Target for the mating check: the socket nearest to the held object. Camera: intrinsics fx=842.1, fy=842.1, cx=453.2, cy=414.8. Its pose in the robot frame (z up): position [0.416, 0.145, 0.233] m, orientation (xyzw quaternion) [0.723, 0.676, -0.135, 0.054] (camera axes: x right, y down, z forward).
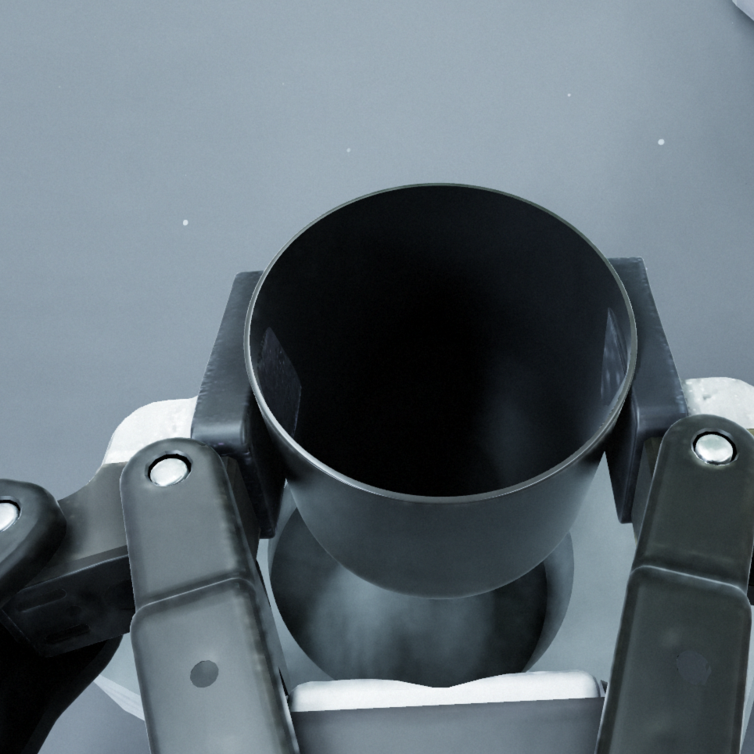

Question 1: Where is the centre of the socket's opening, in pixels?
(425, 547)
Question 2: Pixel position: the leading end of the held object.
(439, 491)
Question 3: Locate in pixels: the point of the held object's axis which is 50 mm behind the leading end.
(441, 337)
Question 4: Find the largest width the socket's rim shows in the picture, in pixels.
309 px
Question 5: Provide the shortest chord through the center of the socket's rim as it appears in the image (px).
292 px
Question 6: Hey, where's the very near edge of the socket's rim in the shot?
(366, 697)
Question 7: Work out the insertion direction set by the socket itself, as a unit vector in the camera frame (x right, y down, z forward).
[-0.16, 0.47, 0.87]
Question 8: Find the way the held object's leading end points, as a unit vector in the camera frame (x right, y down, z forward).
[-0.02, 0.50, 0.86]
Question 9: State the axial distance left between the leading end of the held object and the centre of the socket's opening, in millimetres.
4.3 mm
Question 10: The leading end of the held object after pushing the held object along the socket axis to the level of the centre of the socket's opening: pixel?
(436, 500)
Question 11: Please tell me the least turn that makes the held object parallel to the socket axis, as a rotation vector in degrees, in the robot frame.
[-8, 1, -4]
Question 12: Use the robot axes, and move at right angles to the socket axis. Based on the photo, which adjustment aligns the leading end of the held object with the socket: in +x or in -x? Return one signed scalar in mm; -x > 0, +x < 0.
-8.9
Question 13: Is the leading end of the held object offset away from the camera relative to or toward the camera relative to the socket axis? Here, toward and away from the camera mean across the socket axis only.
away
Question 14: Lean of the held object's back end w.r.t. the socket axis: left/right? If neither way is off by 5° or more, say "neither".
left
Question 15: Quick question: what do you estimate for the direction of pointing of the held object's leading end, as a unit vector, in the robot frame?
[0.39, -0.28, -0.88]
